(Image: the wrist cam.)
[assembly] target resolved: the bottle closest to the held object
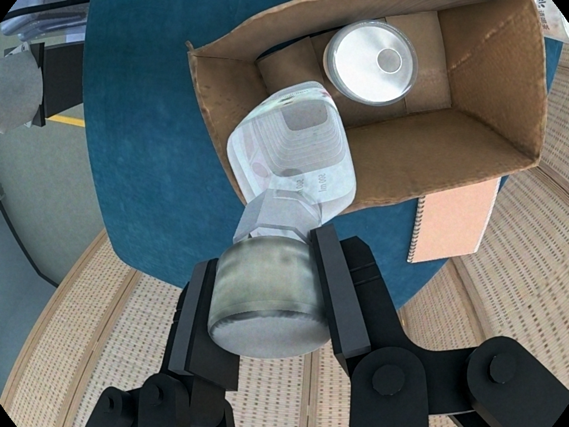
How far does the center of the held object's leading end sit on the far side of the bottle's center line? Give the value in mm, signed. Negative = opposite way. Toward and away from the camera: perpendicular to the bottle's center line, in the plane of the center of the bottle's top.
4.4

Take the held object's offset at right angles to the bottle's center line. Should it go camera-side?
Yes.
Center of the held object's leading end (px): [270, 275]
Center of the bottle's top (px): [274, 256]
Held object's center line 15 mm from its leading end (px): [271, 319]
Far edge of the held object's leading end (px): [265, 303]
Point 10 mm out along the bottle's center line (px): [269, 283]
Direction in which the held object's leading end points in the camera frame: [-0.05, -0.59, 0.80]
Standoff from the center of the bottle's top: 3.7 mm
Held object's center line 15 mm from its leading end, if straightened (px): [262, 319]
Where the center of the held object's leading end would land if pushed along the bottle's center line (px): [272, 266]
